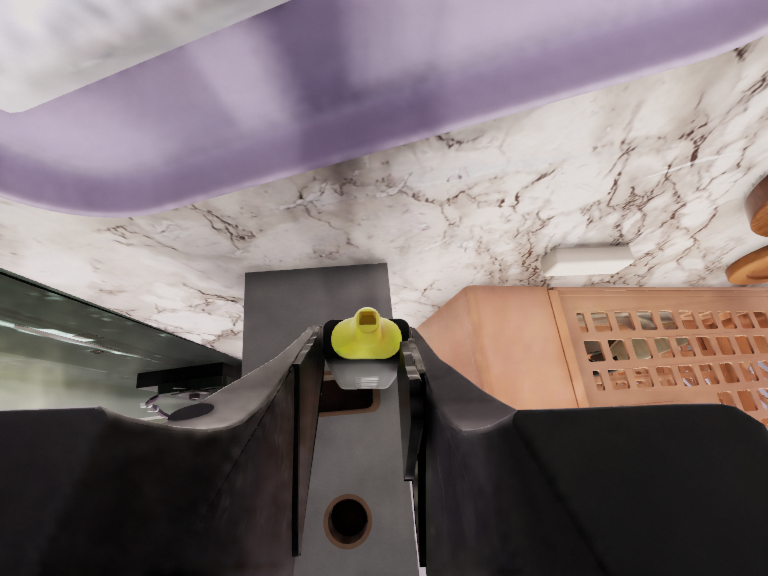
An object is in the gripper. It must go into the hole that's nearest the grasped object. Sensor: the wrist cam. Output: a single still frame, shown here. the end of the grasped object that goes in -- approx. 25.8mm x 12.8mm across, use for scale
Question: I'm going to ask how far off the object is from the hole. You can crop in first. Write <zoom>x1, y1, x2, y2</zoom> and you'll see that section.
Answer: <zoom>310, 290, 490, 470</zoom>
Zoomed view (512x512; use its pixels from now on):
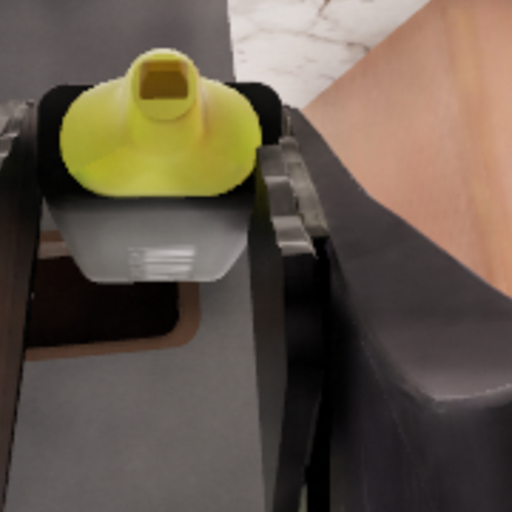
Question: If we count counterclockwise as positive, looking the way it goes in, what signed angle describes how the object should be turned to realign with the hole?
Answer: 4°
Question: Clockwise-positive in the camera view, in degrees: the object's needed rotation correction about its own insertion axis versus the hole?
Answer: -4°
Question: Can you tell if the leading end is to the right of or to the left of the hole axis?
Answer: Right
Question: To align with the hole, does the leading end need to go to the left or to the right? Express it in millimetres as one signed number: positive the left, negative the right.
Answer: +11.2
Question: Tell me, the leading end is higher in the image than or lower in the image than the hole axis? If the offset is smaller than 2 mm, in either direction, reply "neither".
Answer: Higher
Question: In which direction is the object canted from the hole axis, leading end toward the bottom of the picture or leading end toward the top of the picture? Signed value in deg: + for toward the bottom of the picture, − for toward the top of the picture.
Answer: 0
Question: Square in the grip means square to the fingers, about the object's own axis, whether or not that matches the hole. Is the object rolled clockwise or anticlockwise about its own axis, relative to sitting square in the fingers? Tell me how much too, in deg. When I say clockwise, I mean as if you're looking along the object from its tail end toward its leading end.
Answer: 1° anticlockwise
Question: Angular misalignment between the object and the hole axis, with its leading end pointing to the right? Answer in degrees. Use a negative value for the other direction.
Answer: -1
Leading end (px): (155, 246)
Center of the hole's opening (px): (88, 290)
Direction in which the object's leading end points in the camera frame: [-0.05, 0.37, 0.93]
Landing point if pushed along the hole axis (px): (155, 248)
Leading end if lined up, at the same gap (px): (87, 289)
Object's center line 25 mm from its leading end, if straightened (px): (152, 220)
